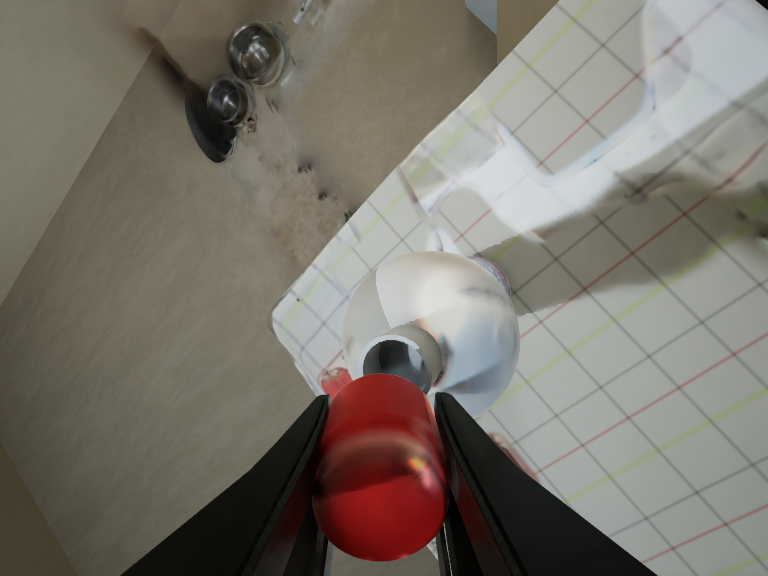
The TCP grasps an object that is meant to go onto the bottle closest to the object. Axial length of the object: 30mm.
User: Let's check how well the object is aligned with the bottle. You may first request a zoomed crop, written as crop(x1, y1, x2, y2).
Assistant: crop(200, 280, 450, 530)
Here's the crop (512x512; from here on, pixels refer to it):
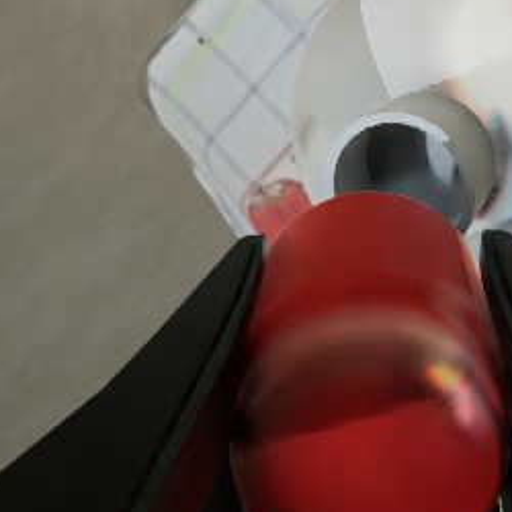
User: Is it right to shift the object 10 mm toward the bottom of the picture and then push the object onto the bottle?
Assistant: No. That move goes the wrong way. Tilt the object's tail end 19.6° to the left and 3.9° toward the top of the picture, pivoting on its leading end. Move the object 10 mm toward the top of the picture. Then guide it straight on.
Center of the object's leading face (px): [371, 290]
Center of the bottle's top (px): [396, 189]
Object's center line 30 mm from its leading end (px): [371, 469]
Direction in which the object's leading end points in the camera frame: [-0.01, -0.16, 0.99]
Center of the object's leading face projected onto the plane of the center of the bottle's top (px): [398, 255]
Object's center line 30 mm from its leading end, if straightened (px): [258, 435]
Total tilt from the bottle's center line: 20.1°
